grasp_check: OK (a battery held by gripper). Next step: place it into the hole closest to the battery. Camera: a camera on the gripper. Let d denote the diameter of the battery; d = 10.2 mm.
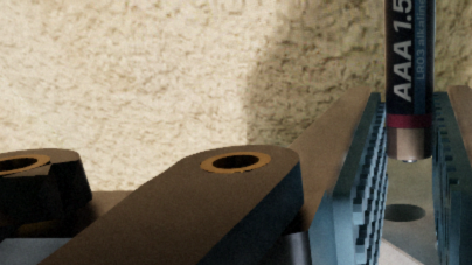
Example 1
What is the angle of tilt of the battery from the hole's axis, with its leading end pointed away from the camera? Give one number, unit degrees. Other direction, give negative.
-4
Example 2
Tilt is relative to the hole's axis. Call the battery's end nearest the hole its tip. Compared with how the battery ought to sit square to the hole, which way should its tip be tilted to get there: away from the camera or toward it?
Away from the camera
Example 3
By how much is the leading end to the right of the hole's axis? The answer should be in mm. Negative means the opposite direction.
1.8
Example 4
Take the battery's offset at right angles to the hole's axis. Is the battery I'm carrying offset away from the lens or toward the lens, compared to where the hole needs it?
It's offset toward the lens.
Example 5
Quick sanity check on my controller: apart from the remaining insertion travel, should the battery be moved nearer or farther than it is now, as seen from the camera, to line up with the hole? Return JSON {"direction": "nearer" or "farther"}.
{"direction": "farther"}
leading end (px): (409, 161)
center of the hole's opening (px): (400, 212)
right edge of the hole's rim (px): (426, 212)
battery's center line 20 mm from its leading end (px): (409, 65)
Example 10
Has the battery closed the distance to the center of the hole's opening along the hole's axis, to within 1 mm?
no
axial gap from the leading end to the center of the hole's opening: 14.8 mm
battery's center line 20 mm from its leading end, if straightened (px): (411, 65)
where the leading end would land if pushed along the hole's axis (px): (408, 223)
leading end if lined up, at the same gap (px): (401, 153)
